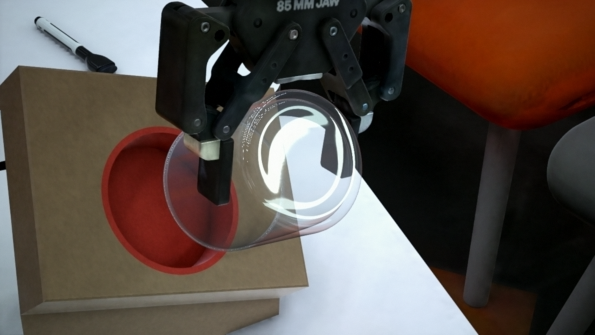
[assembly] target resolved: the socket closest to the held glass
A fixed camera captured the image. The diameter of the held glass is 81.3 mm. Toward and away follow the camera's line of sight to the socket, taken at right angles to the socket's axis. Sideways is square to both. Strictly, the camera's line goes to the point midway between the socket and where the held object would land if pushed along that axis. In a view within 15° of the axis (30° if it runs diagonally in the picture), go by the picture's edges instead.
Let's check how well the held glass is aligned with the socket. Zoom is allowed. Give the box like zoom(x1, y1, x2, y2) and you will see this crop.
zoom(90, 15, 410, 335)
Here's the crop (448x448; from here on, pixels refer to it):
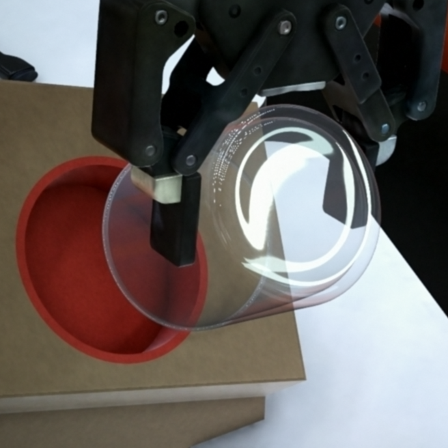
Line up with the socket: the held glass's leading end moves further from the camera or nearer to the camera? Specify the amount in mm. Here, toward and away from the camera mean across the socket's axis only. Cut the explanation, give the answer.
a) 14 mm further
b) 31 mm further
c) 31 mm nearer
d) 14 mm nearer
c
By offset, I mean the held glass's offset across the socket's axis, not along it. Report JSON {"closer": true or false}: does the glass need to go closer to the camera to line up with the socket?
{"closer": true}
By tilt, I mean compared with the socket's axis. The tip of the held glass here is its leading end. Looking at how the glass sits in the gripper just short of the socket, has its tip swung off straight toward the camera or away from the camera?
Its tip has swung 8° away from the camera.
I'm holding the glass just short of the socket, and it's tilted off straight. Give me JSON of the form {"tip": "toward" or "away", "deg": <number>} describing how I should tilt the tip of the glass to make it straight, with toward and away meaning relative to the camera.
{"tip": "toward", "deg": 8}
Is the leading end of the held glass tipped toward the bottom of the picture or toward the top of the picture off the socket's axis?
up
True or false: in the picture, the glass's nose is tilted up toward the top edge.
True
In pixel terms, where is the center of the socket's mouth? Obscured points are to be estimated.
(115,257)
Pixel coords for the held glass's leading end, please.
(188,236)
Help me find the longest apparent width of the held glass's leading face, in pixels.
190 px
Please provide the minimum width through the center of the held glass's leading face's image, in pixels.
164 px
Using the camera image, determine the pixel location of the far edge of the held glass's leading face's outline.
(258,196)
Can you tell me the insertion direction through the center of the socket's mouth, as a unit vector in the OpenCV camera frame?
[-0.57, 0.31, 0.76]
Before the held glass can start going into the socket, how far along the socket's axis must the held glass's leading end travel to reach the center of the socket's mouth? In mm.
10 mm
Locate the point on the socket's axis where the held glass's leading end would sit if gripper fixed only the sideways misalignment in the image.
(127,250)
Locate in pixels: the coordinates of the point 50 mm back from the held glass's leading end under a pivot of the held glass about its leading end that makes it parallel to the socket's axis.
(253,198)
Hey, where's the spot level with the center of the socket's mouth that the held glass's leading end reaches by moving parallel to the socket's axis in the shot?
(176,243)
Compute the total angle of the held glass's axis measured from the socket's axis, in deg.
10°
